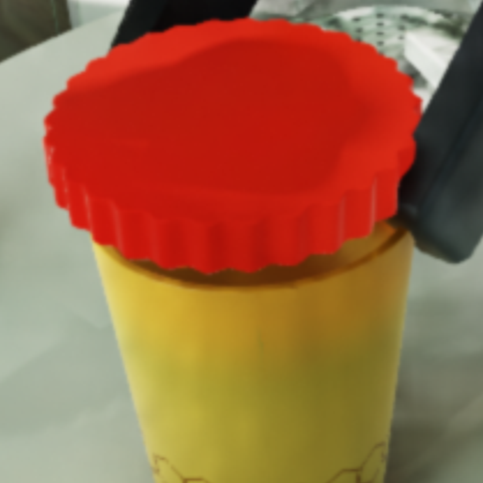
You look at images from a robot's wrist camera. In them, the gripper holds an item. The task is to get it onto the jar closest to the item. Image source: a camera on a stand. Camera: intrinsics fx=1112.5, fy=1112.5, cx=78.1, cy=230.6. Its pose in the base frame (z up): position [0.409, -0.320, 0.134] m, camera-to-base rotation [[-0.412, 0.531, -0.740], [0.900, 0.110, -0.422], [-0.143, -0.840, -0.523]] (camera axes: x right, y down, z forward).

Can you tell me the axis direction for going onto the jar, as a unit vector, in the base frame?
[0.00, 0.00, -1.00]
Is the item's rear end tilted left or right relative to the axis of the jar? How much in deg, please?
Right, 1 deg
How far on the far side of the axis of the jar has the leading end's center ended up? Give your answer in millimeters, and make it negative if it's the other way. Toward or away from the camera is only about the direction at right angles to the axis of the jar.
2.6
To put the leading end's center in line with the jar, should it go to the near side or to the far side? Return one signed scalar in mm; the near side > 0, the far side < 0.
2.6
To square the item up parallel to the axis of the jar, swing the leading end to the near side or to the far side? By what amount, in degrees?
Near side, 6 deg
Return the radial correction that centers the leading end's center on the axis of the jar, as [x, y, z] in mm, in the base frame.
[1.8, 2.8, 0.0]
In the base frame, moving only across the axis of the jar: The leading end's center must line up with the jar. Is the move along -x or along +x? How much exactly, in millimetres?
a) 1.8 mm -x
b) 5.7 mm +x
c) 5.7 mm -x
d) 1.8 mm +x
d
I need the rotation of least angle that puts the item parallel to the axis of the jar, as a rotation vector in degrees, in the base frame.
[3, -6, 0]
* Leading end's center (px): [230, 155]
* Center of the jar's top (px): [248, 194]
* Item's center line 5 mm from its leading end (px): [228, 124]
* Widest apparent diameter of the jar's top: 335 px
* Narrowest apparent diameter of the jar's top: 170 px
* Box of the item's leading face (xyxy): [49, 60, 420, 275]
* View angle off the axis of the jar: 59 deg
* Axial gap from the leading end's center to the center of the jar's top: 4.9 mm
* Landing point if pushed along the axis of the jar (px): [232, 185]
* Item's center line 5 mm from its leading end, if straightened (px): [227, 122]
